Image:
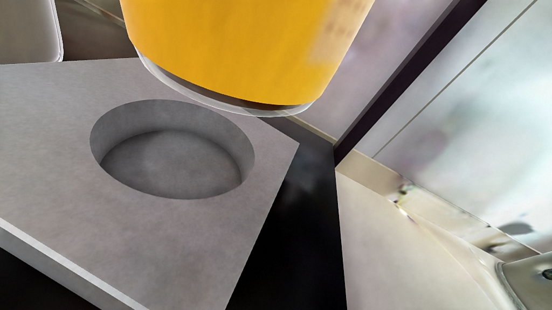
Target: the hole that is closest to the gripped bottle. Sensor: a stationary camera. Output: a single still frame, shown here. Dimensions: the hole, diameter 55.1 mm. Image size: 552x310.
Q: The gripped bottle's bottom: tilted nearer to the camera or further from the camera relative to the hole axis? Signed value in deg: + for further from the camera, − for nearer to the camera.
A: 4
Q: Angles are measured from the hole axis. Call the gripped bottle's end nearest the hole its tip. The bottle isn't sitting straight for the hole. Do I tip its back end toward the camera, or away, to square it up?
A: Away
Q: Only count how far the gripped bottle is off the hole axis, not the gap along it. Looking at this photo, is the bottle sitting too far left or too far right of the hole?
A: It's sitting too far right.
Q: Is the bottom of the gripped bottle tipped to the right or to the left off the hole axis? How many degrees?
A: right, 7°
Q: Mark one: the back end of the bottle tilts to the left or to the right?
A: left
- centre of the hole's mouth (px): (188, 139)
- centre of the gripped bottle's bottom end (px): (237, 71)
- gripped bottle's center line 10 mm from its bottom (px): (244, 36)
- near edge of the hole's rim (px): (167, 198)
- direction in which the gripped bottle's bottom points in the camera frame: [-0.32, 0.68, 0.66]
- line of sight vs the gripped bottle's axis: 68°
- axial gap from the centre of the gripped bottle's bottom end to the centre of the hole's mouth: 31.9 mm
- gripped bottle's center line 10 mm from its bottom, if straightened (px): (248, 37)
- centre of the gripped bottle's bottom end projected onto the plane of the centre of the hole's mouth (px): (213, 146)
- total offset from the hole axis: 9.5 mm
